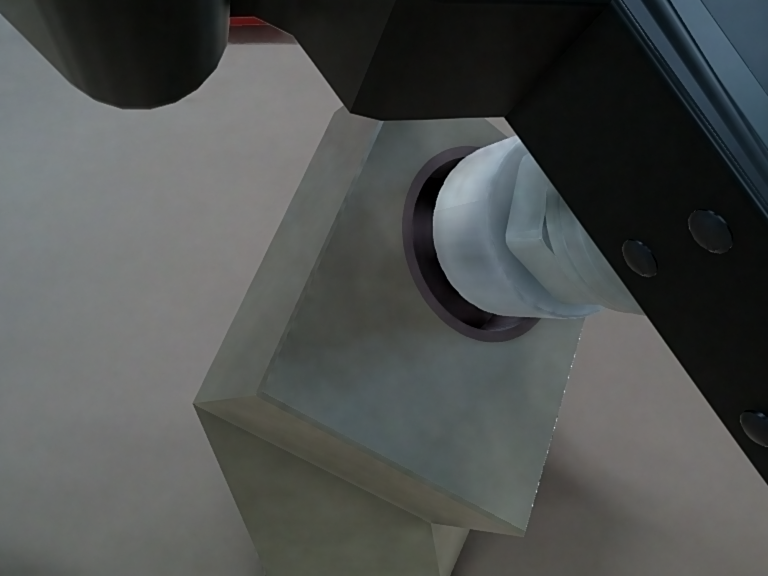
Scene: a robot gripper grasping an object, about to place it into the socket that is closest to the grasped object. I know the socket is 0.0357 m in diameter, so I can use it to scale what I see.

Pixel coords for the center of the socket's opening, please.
(485, 242)
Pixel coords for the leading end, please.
(509, 230)
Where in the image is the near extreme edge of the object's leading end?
(435, 253)
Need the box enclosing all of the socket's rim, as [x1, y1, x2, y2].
[412, 156, 550, 330]
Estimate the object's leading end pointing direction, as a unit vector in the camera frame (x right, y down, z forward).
[-0.36, 0.01, 0.93]
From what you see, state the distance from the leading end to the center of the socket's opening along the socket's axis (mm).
6.3 mm
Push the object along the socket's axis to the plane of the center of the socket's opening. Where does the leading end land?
(489, 237)
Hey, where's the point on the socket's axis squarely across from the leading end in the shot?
(506, 235)
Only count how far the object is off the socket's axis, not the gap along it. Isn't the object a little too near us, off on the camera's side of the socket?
No
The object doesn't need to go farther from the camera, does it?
No, it doesn't.
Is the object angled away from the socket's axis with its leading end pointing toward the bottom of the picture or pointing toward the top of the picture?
Up
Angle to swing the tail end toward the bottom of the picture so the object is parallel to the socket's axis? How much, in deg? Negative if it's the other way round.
-5
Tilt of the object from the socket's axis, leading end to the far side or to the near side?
Far side
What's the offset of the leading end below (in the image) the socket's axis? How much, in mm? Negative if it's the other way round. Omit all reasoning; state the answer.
-0.8
